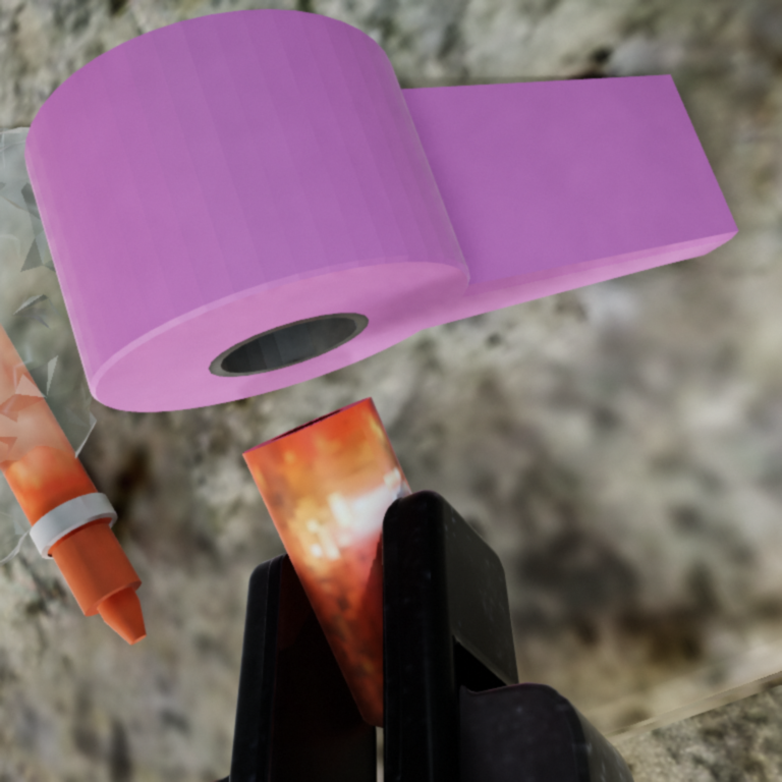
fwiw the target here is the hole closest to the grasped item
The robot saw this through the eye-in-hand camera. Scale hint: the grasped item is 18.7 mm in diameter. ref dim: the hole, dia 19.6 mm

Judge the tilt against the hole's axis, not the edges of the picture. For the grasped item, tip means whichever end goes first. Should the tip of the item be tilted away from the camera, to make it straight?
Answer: Yes

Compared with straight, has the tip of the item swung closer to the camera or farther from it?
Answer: closer

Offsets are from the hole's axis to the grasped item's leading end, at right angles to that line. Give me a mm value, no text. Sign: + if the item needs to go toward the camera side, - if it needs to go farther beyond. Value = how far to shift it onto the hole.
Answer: -1.6

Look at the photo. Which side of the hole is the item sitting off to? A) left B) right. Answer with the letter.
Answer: A

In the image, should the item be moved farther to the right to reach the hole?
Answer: Yes

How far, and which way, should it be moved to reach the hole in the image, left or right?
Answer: 1.1 mm right

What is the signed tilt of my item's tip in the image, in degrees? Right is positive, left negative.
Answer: -6°
